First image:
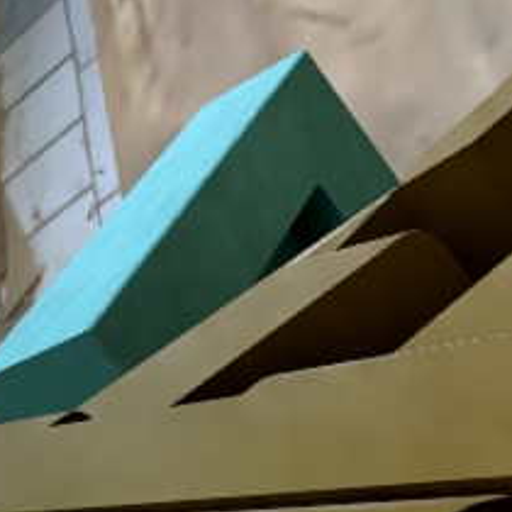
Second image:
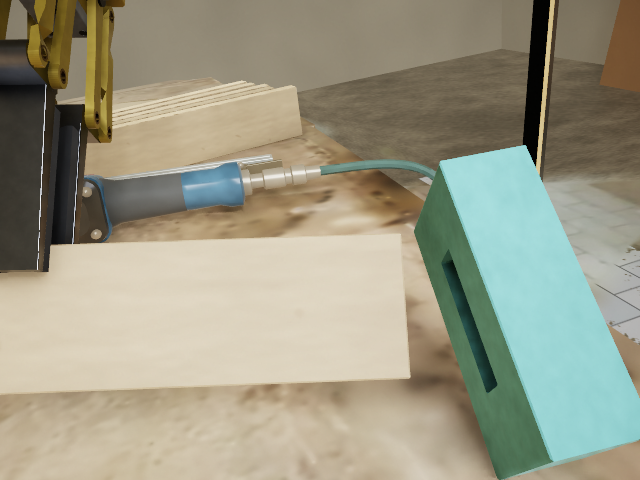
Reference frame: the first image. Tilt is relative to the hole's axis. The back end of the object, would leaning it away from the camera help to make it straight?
Yes
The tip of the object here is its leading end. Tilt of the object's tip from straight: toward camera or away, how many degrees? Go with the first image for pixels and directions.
Away, 9.7°
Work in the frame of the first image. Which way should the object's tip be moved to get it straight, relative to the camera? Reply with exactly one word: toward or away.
toward
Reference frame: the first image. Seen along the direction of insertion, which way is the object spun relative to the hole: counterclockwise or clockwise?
It's spun clockwise.
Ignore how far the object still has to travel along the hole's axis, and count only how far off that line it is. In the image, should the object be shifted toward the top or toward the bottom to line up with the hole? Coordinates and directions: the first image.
Toward the top
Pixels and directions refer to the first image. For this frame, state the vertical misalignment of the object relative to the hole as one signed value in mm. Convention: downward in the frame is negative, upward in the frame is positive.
-1 mm
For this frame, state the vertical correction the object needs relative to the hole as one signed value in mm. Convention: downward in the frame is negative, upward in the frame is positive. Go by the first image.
+1 mm
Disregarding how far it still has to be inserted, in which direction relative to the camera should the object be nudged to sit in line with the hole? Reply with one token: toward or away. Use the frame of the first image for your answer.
away
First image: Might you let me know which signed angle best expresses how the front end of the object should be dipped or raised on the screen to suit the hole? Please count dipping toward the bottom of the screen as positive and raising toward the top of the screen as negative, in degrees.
+6.3°
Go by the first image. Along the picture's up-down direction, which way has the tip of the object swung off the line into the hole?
Upward
